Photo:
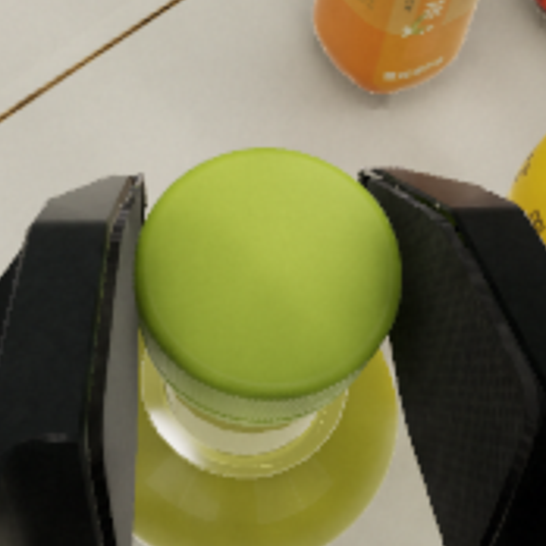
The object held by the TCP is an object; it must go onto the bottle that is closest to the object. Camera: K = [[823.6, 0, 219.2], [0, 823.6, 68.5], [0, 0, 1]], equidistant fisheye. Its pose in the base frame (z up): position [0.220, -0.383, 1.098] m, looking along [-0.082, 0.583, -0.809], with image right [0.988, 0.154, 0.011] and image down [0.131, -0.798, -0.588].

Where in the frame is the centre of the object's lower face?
(258, 311)
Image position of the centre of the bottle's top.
(250, 345)
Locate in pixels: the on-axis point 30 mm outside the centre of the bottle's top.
(264, 259)
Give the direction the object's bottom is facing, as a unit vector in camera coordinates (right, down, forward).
[-0.03, 0.54, 0.84]
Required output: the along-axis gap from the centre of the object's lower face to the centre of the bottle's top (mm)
8 mm
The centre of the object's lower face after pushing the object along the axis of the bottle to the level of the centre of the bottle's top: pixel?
(254, 331)
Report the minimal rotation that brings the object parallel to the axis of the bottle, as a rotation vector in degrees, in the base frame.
[-3, -1, 0]
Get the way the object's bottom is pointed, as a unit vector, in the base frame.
[-0.02, 0.05, -1.00]
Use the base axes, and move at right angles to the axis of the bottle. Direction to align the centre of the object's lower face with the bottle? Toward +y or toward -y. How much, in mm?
-y, 2 mm
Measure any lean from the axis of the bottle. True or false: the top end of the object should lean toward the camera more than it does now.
False
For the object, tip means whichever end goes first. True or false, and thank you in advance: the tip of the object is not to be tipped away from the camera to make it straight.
True
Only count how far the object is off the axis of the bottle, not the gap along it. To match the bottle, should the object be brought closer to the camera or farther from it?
Closer
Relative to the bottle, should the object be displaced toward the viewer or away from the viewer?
Toward the viewer
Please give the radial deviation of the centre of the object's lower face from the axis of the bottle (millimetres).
2 mm
